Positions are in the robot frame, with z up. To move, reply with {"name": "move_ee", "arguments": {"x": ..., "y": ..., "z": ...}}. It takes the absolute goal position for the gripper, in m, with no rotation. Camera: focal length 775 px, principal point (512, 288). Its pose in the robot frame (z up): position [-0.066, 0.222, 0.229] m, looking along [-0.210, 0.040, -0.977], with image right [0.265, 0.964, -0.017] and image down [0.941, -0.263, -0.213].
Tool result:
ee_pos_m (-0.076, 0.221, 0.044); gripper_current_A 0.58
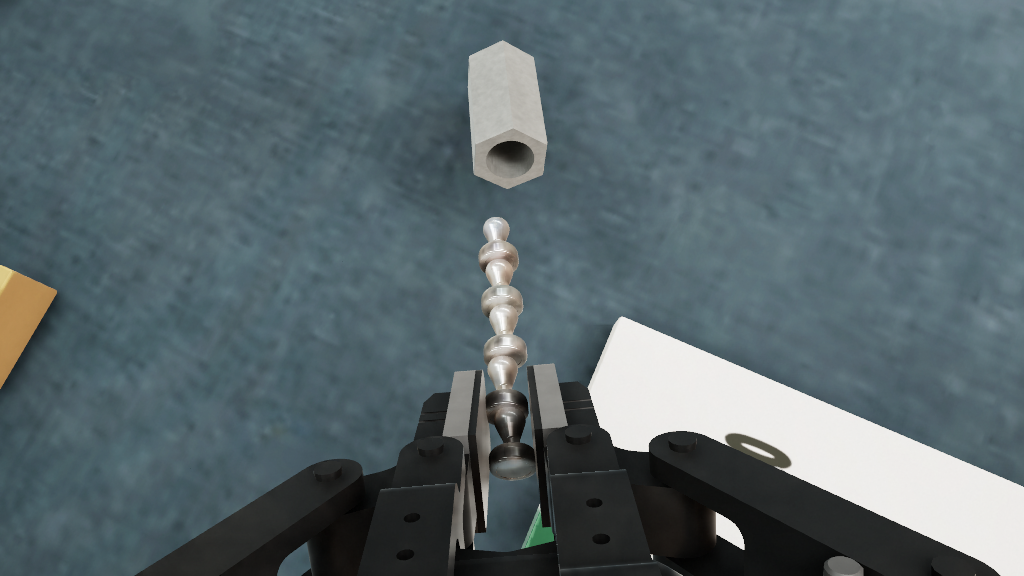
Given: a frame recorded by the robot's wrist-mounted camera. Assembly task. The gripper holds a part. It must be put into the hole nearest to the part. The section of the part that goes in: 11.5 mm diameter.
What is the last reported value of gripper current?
0.58 A

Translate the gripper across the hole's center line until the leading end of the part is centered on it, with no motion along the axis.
{"name": "move_ee", "arguments": {"x": -0.075, "y": 0.227, "z": 0.044}}
